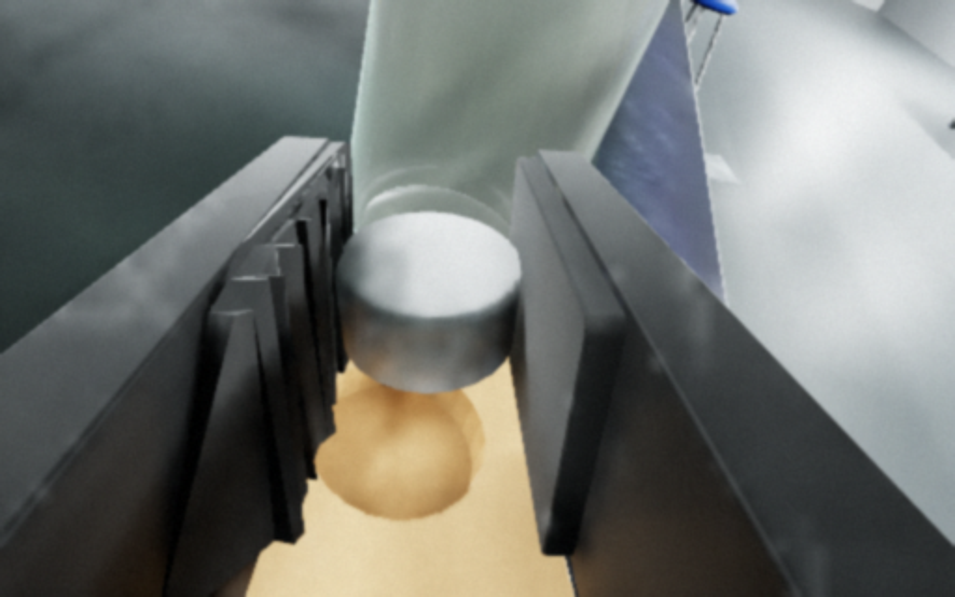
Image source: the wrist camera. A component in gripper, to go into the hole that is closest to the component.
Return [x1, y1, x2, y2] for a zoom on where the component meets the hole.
[190, 137, 650, 597]
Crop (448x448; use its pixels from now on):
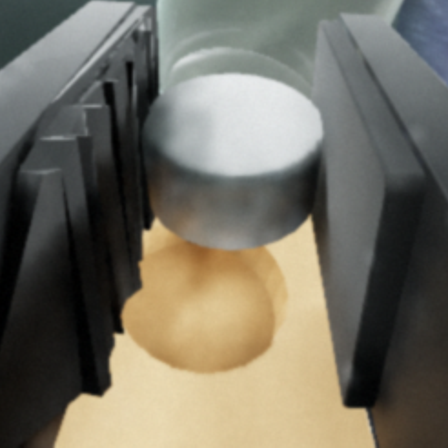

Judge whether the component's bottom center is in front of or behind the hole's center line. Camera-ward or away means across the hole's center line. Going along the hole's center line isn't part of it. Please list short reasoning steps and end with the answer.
Bottom at [233, 192], hole at [205, 287]
Gap along the axis ≈ 20.4 mm
Pushed straight in, it lands at [207, 266]
Its miss has a component of 20.6 px away from the viewer
Scale that way ≈ 4.92 px/mm
Offset = 20.6 / 4.92 = 4.2 mm
Answer: behind

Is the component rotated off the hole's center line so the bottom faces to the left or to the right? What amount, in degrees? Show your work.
Bottom at [233, 192]
10 mm back along its center line: [234, 139]
If it were straight, that would be at [249, 146]
The difference has a component of 16.2 px to the left
At about 7.19 px/mm, that's 16.2 / 7.19 = 2.3 mm
Its rear end leans asin(2.3 / 10) = 13° that way, so its bottom points to the right
Answer: right, 13°

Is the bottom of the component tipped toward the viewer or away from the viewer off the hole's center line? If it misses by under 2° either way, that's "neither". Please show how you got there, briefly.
Bottom at [233, 192]
10 mm back along its center line: [234, 139]
If it were straight, that would be at [249, 146]
The difference has a component of 3.0 px away from the viewer
At about 4.77 px/mm, that's 3.0 / 4.77 = 0.6 mm
Its rear end leans asin(0.6 / 10) = 3° that way, so its bottom points toward the viewer
Answer: toward
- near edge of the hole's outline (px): [176, 369]
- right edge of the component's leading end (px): [314, 205]
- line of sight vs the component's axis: 48°
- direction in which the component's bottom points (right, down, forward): [-0.07, 0.78, 0.62]
